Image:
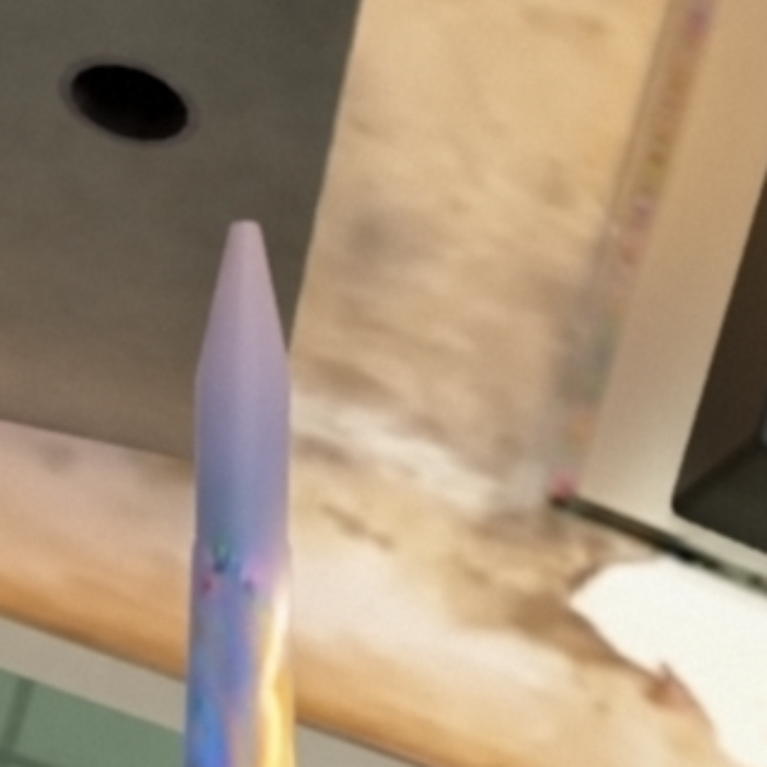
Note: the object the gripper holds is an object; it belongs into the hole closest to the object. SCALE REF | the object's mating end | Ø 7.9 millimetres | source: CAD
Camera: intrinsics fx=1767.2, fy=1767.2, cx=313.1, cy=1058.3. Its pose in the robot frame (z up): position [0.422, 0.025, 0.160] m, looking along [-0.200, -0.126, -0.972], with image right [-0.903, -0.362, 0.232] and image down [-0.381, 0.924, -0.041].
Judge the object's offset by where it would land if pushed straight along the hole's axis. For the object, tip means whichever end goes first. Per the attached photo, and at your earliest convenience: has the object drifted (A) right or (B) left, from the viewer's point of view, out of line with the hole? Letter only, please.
A
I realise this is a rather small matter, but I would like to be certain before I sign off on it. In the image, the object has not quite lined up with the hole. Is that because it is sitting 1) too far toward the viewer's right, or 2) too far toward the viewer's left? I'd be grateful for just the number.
1
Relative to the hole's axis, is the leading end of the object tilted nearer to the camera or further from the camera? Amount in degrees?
Nearer, 13 degrees
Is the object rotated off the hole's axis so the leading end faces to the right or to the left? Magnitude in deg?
Left, 11 degrees
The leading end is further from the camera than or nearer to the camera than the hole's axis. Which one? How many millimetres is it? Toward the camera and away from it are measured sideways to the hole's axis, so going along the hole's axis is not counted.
Nearer, 3.7 mm
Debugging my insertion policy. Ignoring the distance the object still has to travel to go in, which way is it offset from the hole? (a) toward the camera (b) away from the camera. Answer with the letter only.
a
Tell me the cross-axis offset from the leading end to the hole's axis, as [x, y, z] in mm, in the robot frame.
[9.0, 1.9, -4.3]
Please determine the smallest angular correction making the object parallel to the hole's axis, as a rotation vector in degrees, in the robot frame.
[12, 3, -12]
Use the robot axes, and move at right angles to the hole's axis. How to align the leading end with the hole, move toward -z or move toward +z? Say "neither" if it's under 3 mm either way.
-z
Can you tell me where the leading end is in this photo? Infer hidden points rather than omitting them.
[244, 225]
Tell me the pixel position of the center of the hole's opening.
[129, 103]
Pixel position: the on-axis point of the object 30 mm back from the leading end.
[241, 665]
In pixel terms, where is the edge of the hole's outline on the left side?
[69, 87]
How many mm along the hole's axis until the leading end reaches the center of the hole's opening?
8.6 mm
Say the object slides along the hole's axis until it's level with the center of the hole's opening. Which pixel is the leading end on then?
[266, 109]
